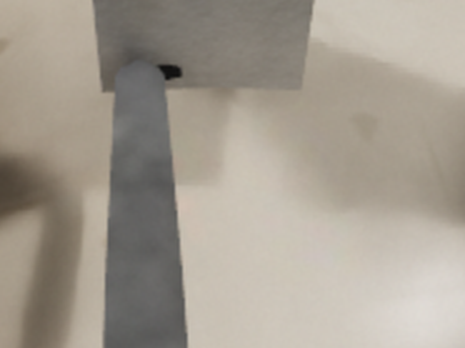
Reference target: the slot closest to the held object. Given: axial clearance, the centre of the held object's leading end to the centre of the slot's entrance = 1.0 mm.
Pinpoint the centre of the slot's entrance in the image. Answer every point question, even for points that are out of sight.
(155, 72)
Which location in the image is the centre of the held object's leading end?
(139, 66)
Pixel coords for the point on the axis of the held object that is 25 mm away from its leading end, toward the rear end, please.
(141, 129)
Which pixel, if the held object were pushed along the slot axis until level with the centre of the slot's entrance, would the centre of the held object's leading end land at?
(139, 64)
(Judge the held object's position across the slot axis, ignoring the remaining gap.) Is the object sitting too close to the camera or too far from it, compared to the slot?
Too close
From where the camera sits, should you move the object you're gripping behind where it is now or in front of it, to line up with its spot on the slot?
Behind
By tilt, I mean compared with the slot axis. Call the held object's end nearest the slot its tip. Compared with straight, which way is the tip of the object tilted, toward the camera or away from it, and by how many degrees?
Toward the camera, 2.4°
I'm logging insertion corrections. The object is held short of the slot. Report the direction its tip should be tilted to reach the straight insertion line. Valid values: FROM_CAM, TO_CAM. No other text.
FROM_CAM
